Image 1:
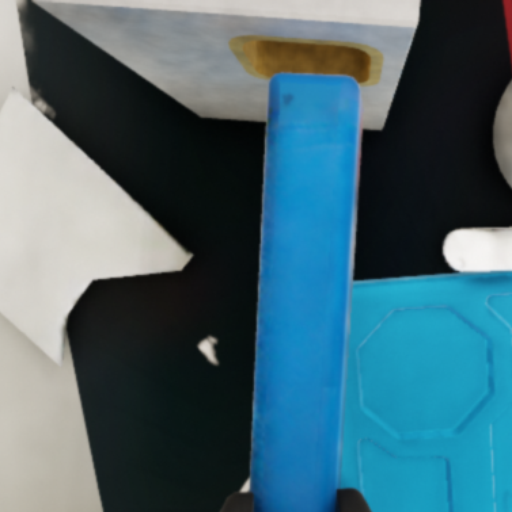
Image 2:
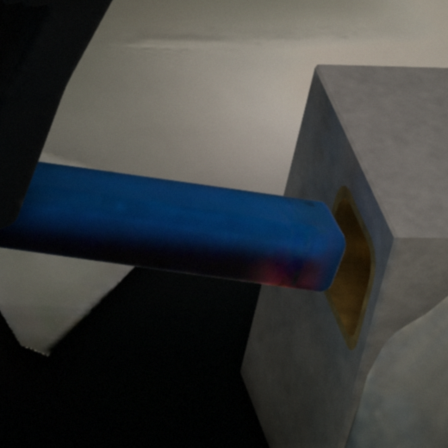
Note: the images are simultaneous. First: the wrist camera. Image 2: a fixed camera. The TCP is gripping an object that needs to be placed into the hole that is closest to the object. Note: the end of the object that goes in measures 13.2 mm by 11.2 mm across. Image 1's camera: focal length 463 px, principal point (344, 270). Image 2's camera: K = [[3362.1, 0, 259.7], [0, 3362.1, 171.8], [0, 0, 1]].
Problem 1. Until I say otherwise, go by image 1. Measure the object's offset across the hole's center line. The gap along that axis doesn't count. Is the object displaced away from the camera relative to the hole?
No

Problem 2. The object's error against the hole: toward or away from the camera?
Toward

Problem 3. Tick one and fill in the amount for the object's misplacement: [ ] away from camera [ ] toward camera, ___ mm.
Toward camera, 5 mm

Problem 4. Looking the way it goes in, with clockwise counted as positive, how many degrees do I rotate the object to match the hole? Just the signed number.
+6

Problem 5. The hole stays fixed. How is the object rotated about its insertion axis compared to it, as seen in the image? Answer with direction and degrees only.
counterclockwise 6 degrees

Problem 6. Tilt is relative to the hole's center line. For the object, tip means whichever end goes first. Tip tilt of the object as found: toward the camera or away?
As found, the tip is tilted 9° away from the camera.

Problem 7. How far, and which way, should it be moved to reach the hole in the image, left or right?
1 mm left
